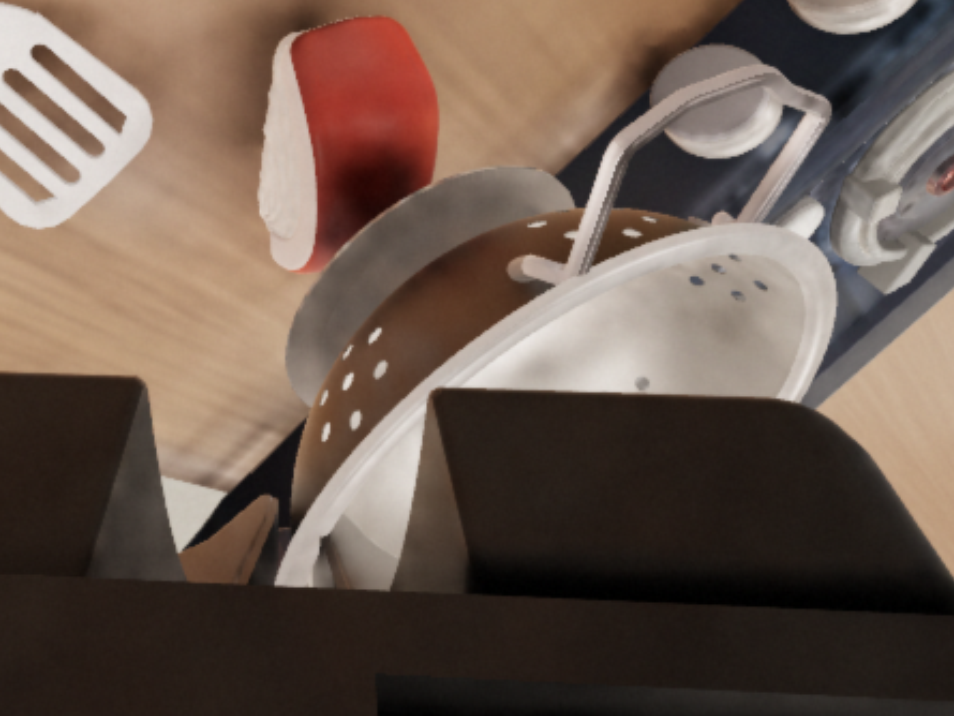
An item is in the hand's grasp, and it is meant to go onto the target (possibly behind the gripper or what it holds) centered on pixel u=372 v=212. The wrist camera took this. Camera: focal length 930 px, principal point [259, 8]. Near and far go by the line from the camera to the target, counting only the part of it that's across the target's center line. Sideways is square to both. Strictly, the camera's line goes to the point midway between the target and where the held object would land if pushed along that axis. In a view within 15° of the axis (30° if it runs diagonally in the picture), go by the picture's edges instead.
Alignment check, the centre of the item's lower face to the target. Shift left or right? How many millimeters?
0.4 mm left

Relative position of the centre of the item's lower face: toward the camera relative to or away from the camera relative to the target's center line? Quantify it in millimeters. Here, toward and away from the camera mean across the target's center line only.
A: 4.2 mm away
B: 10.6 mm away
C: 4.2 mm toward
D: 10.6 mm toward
A

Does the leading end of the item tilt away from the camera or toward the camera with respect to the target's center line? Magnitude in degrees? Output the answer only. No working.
0 degrees

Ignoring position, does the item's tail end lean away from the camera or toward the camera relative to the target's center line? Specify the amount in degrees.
0 degrees

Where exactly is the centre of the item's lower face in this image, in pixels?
[436, 296]

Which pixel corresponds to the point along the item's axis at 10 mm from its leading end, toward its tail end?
[467, 339]

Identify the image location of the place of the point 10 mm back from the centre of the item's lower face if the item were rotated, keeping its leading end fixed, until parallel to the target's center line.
[467, 339]

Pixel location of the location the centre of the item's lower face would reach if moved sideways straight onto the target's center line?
[426, 287]

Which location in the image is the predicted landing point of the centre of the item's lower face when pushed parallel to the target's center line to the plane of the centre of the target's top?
[381, 221]
